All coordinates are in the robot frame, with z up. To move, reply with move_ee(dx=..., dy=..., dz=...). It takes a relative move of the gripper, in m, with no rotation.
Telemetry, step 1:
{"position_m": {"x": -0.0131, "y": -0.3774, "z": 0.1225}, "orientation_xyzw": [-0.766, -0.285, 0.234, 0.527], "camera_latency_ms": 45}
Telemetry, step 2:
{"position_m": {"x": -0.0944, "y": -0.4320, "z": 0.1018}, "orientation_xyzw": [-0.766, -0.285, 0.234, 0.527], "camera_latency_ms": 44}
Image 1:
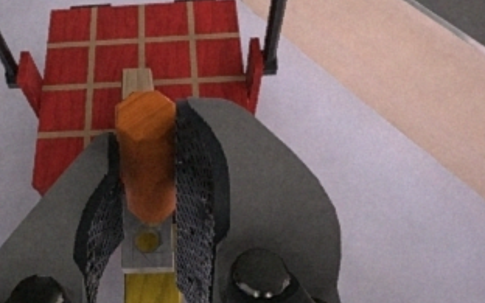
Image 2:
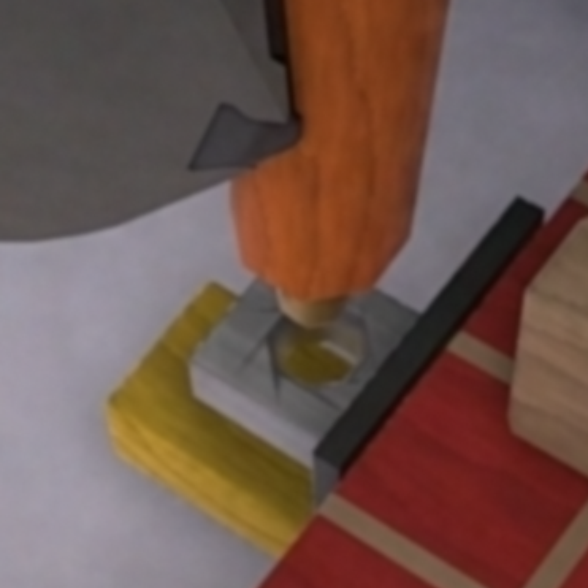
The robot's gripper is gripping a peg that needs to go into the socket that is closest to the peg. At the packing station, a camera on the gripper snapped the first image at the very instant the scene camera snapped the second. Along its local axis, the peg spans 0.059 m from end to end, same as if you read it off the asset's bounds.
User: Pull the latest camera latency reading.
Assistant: 44 ms
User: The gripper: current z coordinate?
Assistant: 0.1018
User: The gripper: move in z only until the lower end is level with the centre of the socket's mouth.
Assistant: move_ee(dx=0.0000, dy=0.0000, dz=-0.0118)
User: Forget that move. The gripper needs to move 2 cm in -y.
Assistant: move_ee(dx=0.0000, dy=-0.0200, dz=0.0000)
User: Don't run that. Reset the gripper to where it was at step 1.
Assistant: move_ee(dx=0.0813, dy=0.0546, dz=0.0207)
